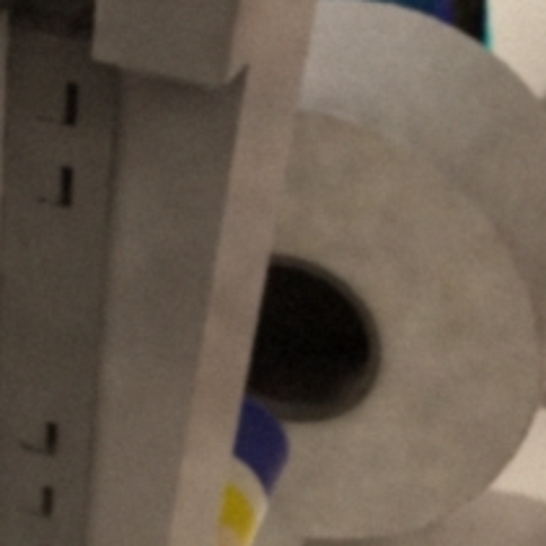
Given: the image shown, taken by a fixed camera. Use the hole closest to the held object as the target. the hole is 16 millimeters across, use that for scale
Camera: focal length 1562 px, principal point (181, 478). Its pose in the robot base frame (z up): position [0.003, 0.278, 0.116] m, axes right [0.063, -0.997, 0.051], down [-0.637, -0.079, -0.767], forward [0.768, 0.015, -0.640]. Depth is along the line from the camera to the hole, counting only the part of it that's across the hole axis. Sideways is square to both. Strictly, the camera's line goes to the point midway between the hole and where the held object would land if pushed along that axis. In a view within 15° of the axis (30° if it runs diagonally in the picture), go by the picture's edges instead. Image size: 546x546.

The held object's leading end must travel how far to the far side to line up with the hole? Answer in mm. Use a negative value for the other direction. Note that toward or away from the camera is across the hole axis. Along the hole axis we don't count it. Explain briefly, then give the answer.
Leading end at (242, 422), hole at (284, 341)
Gap along the axis ≈ 10.9 mm
Pushed straight in, it lands at (277, 357)
Its miss has a component of 16.9 px to the far side
Scale that way ≈ 8.65 px/mm
Offset = 16.9 / 8.65 = 2.0 mm
Answer: -2.0
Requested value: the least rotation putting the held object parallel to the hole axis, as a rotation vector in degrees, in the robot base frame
[2, 5, 0]
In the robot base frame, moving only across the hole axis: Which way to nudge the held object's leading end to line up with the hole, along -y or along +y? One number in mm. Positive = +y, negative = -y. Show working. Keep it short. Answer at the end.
Move right ≈ -0.2 mm, along [-0.26, -0.91, -0.31]
Move to the far side ≈ -2.0 mm, along [0.09, 0.30, -0.95]
y: -0.2 × -0.91 + -2.0 × 0.3 = -0.4 mm
Answer: -0.4
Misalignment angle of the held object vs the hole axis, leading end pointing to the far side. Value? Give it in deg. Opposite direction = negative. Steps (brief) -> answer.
Leading end at (242, 422)
10 mm back along its center line: (203, 498)
If it were straight, that would be at (205, 490)
The difference has a component of 8.4 px to the far side
At about 8.74 px/mm, that's 8.4 / 8.74 = 1.0 mm
Its rear end leans asin(1.0 / 10) = 6° that way, so its leading end points to the near side
Answer: -6
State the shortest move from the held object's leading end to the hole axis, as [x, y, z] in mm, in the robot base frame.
[-0.1, -0.4, 1.9]
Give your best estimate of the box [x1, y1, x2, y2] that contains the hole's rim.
[202, 264, 368, 413]
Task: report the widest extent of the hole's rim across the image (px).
173
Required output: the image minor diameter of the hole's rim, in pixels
139
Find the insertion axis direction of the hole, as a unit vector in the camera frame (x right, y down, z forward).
[0.34, -0.59, 0.73]
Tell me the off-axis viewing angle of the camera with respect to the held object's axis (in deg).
45
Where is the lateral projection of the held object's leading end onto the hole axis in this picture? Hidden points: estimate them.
(248, 406)
